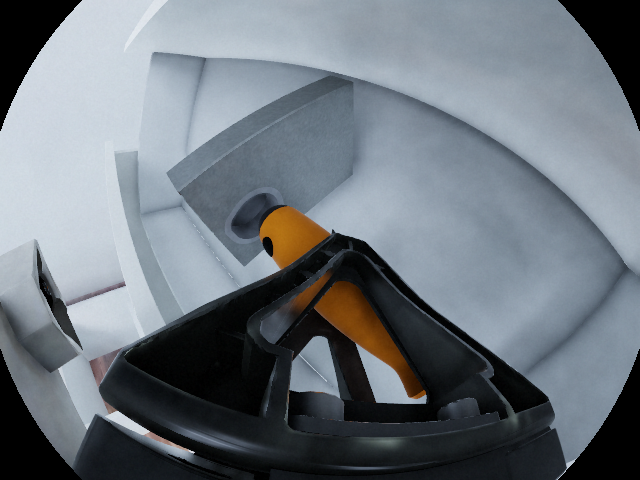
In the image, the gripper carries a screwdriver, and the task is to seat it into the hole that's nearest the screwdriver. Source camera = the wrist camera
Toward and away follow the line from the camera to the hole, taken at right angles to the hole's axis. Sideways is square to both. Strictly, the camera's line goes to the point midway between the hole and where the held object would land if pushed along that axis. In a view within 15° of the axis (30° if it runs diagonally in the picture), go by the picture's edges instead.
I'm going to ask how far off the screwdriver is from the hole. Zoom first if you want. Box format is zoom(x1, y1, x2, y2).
zoom(150, 140, 400, 390)
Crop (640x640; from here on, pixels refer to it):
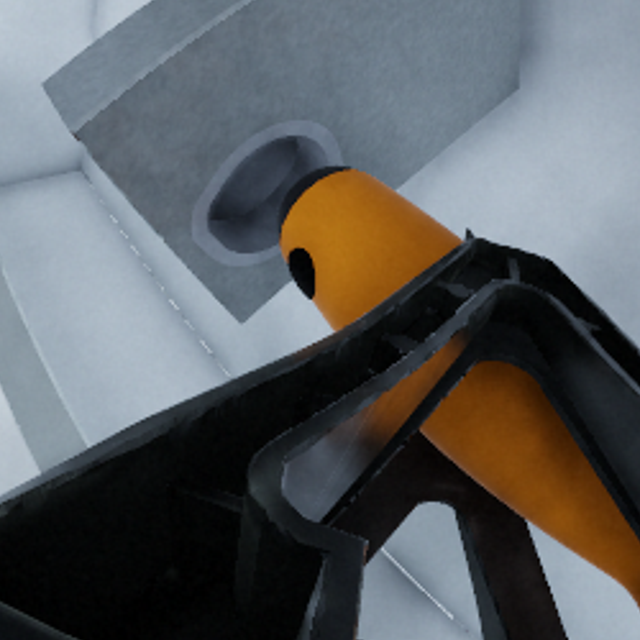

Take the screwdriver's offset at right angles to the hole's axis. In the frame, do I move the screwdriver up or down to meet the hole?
down

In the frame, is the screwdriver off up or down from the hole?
up

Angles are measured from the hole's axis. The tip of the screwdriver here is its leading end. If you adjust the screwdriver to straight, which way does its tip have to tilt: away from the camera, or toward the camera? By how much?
Toward the camera, 7.4 degrees

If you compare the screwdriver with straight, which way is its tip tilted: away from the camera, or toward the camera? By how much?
Away from the camera, 7.4 degrees

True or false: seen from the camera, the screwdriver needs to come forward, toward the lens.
False

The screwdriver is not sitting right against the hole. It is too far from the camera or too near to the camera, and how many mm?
Too near to the camera, by 4 mm.
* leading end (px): [315, 205]
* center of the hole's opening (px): [273, 197]
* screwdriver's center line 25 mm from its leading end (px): [395, 285]
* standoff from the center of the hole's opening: 12 mm
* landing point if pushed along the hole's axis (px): [280, 172]
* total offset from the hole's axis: 6 mm
